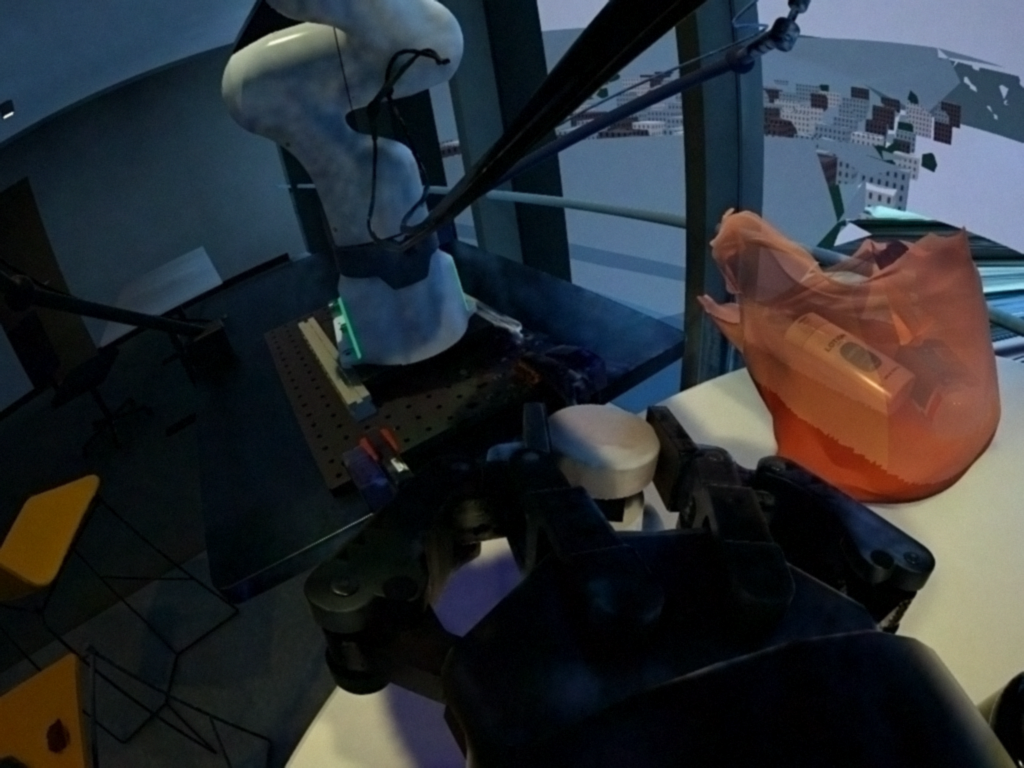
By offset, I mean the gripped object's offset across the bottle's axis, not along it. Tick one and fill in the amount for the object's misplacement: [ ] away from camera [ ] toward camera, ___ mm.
Away from camera, 1.6 mm
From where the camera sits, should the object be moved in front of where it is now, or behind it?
in front
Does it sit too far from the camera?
Yes.
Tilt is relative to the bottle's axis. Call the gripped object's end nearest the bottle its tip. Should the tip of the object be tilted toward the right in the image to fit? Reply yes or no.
yes
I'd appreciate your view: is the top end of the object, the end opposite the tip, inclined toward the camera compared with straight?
No
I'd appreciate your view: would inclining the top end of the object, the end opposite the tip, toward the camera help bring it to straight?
Yes
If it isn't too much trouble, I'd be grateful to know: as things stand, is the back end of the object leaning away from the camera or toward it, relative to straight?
Away
